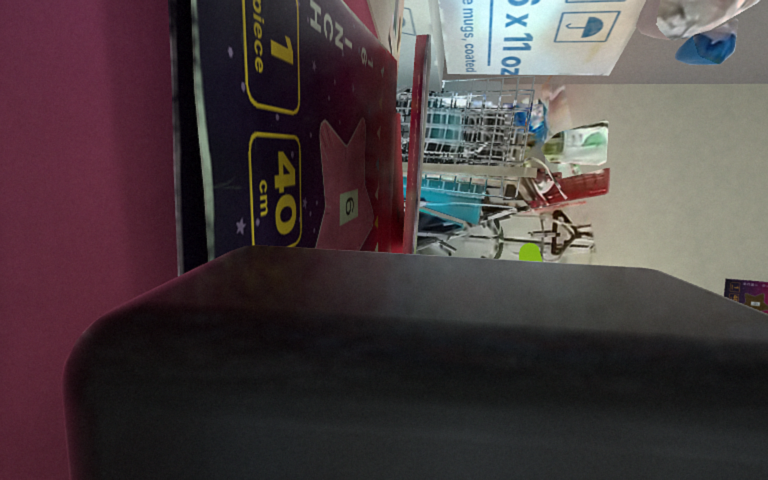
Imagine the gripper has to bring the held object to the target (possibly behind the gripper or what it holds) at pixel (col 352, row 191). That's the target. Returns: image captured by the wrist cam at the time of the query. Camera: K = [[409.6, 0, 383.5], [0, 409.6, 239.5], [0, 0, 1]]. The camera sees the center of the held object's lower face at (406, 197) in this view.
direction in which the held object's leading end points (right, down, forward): [-1.00, -0.06, 0.04]
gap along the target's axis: 24 mm
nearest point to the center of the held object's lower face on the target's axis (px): (396, 193)
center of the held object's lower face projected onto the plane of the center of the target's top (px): (368, 195)
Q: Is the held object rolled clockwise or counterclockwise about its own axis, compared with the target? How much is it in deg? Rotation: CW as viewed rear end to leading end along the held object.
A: counterclockwise, 14°
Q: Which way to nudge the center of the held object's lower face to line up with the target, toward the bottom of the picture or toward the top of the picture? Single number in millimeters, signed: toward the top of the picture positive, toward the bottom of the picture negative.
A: 2
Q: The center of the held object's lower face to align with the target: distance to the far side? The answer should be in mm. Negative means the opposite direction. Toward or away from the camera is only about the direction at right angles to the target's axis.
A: -34
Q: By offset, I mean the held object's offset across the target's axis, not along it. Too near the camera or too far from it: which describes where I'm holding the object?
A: Too far from it.
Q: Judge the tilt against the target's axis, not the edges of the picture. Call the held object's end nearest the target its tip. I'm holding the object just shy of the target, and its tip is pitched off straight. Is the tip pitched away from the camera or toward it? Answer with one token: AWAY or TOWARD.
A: TOWARD
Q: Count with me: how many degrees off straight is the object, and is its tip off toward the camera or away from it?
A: 10 degrees, toward the camera.
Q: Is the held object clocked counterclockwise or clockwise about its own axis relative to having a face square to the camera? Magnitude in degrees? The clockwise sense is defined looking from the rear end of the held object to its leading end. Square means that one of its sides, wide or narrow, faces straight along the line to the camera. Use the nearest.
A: counterclockwise, 21°
